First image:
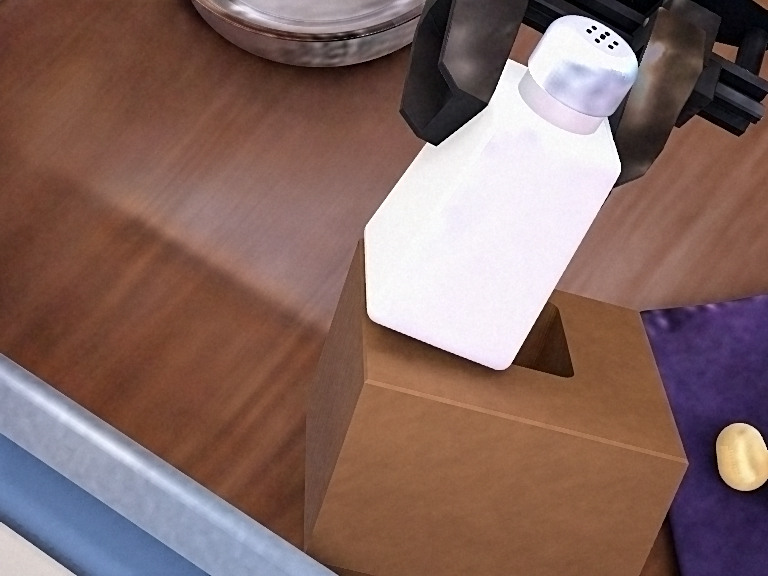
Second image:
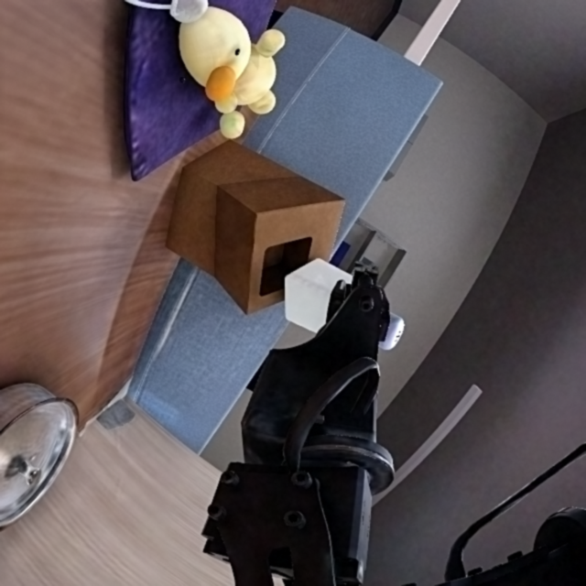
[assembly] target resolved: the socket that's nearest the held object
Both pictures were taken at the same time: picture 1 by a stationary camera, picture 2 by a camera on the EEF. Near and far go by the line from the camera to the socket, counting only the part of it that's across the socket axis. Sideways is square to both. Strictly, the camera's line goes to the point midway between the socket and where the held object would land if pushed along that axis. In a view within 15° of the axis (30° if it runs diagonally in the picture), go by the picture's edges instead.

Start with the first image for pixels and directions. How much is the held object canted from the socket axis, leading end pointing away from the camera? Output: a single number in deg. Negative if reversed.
6
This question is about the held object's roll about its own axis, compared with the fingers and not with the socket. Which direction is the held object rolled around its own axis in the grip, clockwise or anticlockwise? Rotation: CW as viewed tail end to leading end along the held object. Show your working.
Across its leading end, its midline runs from (362, 276) to (498, 329)
Square in the fingers, that would run from (362, 271) to (498, 334)
So it's rolled about 7° anticlockwise
Answer: Anticlockwise
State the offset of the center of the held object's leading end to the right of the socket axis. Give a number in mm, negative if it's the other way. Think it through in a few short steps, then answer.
Leading end at (431, 303), socket at (490, 320)
Gap along the axis ≈ 6.2 mm
Pushed straight in, it lands at (423, 326)
Its miss has a component of 61.5 px to the left
Scale that way ≈ 4.32 px/mm
Offset = 61.5 / 4.32 = 14.2 mm
Answer: -14.2
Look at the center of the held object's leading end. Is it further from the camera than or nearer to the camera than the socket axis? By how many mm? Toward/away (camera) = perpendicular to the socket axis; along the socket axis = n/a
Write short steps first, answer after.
The first image: leading end at (431, 303), socket at (490, 320)
The second image: leading end at (301, 287), socket at (286, 266)
Let g be the gap along the axis, d the offset away from the first image's camera, and s the offset to the right in the first image
s ≈ -14.2 mm
In the first image it looks -1.0 mm out along the axis: 0.91 g + 0.42 d + 0.01 s = -1.0
In the second image it looks 17.3 mm out along the axis: 0.79 g - 0.52 d - 0.32 s = 17.3
Solving: g = 6.1 mm, d = -15.3 mm
Answer: Nearer, 15.3 mm
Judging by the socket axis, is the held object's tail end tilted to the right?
Yes
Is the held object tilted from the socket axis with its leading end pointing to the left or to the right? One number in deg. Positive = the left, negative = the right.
11
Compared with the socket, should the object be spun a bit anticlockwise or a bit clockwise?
clockwise
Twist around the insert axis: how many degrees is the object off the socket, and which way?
4°, counterclockwise
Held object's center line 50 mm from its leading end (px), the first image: (541, 133)
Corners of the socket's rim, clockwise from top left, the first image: (410, 264), (557, 303), (576, 380), (417, 339)
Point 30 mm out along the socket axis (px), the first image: (532, 209)
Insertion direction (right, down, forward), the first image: [-0.29, 0.86, 0.43]
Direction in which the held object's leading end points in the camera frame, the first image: [-0.45, 0.73, 0.52]
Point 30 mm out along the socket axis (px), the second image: (316, 293)
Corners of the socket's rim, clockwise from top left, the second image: (264, 247), (313, 235), (302, 281), (258, 297)
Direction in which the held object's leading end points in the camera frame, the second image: [-0.74, -0.38, 0.56]
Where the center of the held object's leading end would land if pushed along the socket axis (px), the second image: (295, 282)
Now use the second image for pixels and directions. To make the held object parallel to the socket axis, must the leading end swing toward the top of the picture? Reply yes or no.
Yes
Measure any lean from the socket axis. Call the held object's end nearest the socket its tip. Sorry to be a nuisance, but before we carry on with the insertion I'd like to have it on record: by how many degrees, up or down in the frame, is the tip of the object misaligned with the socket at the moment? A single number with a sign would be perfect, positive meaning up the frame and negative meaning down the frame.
-13°
